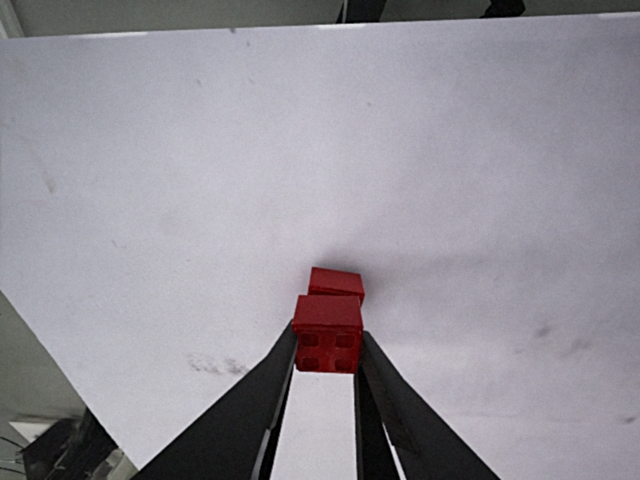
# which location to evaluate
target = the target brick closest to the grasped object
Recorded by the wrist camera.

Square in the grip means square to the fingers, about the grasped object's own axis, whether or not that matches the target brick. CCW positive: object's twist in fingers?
+9°
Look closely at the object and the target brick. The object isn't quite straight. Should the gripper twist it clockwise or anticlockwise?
clockwise
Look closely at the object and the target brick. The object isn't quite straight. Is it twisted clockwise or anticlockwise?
anticlockwise
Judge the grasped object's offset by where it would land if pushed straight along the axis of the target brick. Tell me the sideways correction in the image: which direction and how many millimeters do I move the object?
Right, 2 mm
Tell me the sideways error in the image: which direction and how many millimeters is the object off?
Left, 2 mm
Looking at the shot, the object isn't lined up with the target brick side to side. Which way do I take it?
Right
